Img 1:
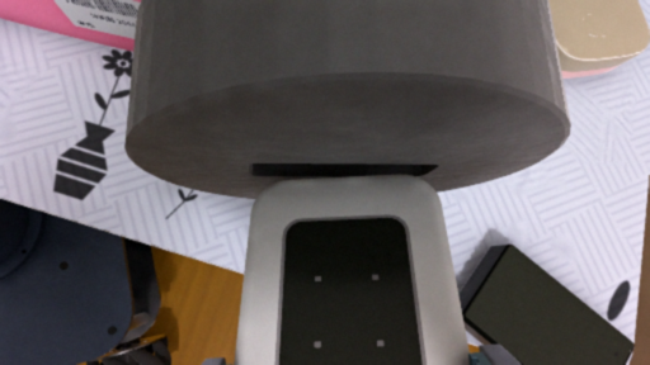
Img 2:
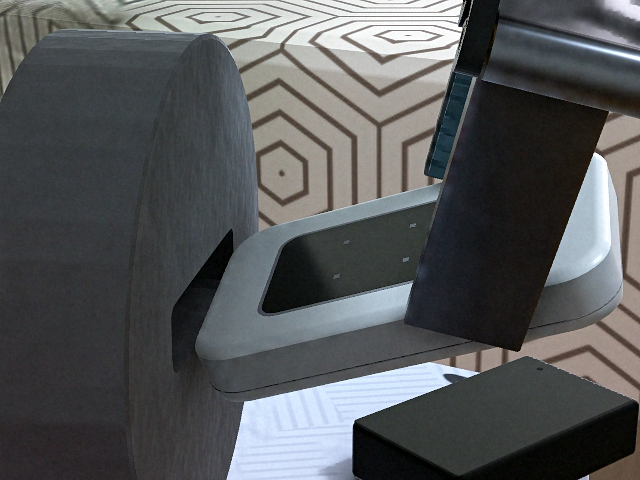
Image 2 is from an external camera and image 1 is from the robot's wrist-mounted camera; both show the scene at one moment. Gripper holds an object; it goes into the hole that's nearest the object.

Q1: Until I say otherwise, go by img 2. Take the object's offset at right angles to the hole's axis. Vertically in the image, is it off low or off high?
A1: Low

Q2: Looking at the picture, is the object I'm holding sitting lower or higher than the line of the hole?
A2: lower

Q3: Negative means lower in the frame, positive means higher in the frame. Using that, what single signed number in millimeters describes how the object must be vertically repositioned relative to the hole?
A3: +4.7 mm

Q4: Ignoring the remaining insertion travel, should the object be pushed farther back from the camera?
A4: No.

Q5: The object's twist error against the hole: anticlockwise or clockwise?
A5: The twist error is anticlockwise.

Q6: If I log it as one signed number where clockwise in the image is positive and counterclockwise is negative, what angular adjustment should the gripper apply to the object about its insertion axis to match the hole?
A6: 11°

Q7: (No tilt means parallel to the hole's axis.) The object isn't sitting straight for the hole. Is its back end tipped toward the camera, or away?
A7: Toward

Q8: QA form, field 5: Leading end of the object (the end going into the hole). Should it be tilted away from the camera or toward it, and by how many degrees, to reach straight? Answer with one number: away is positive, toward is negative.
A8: -11°

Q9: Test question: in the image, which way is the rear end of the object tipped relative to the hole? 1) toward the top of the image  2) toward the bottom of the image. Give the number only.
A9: 1

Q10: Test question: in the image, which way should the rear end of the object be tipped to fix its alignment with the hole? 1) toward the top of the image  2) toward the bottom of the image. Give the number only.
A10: 2
